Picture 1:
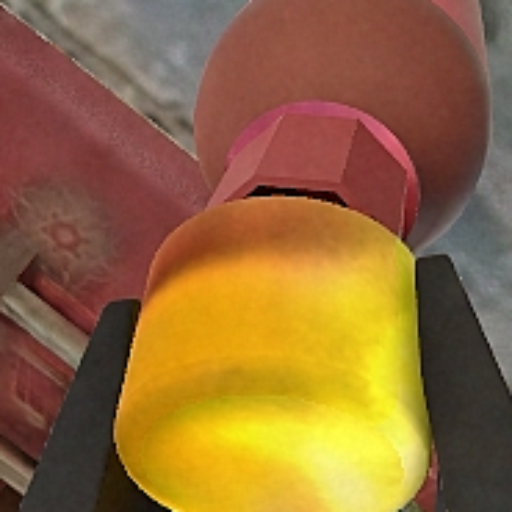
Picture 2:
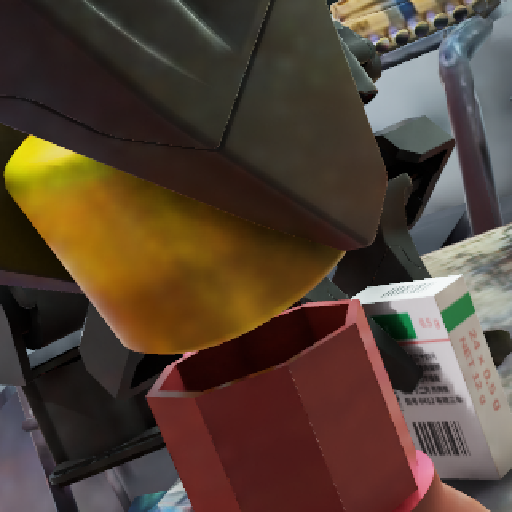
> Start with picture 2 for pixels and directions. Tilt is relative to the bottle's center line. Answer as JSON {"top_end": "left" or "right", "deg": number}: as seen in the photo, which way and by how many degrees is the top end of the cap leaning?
{"top_end": "left", "deg": 10}

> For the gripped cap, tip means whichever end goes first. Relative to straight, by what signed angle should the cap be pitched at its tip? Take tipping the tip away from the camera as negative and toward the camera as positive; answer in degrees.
+13°

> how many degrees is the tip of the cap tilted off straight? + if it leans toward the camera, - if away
-13°

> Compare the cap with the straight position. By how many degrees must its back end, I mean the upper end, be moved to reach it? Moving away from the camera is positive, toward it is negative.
+13°

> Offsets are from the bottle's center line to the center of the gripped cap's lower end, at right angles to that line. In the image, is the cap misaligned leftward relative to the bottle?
No

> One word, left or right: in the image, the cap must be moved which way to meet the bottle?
left

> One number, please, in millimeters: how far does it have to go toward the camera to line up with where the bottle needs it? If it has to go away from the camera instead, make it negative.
+1 mm
